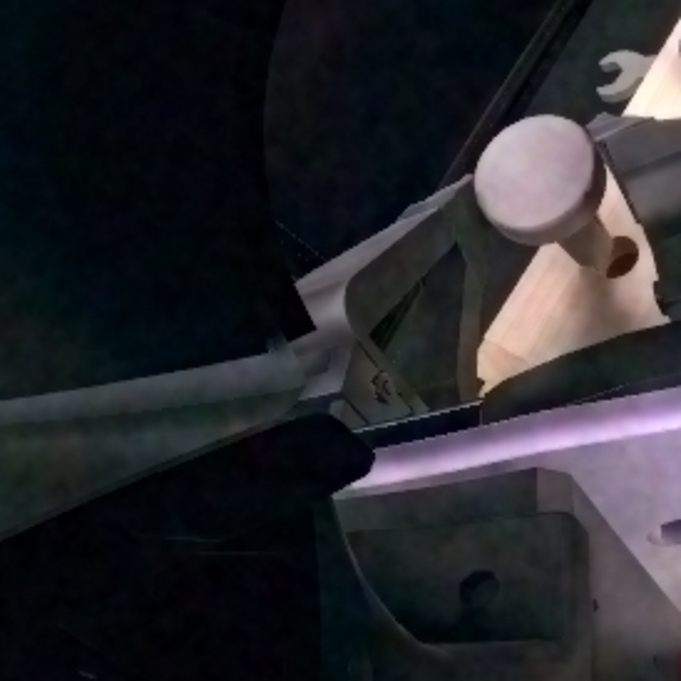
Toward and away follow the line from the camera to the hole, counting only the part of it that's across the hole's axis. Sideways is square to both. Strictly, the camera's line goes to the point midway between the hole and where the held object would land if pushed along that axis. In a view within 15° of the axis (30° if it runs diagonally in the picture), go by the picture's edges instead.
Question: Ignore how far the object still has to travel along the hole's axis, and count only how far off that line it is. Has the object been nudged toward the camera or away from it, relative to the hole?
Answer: Away from it
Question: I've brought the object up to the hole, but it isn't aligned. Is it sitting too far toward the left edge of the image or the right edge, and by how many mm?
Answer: The left edge, 4 mm
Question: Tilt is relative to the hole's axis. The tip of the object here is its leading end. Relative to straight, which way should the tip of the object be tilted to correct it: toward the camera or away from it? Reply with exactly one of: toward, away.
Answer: toward
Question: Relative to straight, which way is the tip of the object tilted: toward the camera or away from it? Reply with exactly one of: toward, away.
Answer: away
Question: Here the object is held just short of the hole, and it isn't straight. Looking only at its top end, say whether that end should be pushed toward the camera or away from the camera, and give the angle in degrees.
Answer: Away from the camera, 11.0°
